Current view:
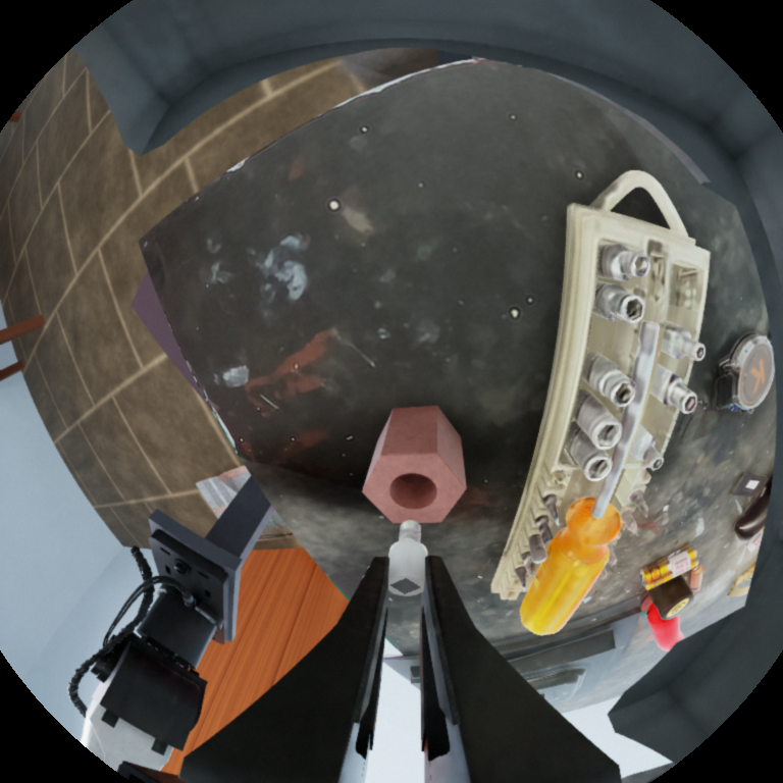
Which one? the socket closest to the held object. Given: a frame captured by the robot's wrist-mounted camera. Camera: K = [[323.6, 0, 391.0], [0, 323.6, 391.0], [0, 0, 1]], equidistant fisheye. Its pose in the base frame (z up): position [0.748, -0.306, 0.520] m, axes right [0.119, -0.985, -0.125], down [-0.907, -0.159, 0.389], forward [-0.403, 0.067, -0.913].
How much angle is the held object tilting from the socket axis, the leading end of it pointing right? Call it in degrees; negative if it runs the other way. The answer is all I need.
-1
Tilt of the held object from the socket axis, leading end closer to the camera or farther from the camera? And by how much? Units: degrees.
Farther, 1°
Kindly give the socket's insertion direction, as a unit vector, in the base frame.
[0.00, 0.00, -1.00]
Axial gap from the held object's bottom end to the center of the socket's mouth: 11.6 mm
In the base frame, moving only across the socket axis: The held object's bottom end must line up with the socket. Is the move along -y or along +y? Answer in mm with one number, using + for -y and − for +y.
-0.9
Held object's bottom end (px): [410, 526]
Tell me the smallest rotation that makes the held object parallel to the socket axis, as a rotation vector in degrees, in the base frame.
[-1, -1, 0]
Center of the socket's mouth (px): [413, 492]
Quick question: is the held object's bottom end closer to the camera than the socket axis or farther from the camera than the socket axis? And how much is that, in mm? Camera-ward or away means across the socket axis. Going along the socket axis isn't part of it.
Farther, 6.0 mm
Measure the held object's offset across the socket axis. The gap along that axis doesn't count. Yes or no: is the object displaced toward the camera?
No
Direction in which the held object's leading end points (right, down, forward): [0.10, -0.38, 0.92]
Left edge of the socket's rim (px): [389, 489]
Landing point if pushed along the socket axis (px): [413, 504]
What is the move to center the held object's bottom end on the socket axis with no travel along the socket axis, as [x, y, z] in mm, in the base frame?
[5.9, 0.9, 0.0]
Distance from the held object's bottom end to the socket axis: 6.0 mm
